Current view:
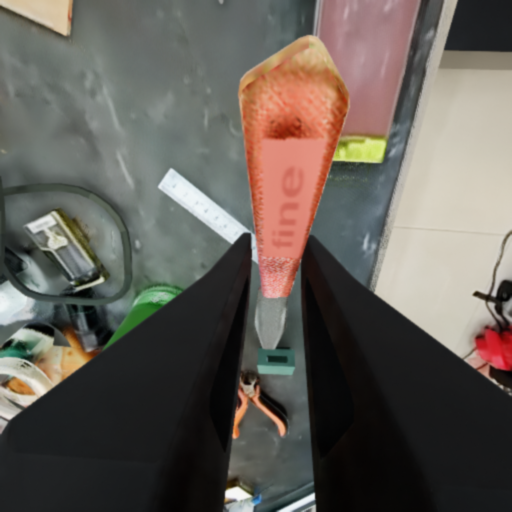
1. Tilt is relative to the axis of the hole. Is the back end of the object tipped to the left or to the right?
right
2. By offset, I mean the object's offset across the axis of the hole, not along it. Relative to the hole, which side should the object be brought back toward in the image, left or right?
Right
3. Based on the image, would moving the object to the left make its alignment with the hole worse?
Yes
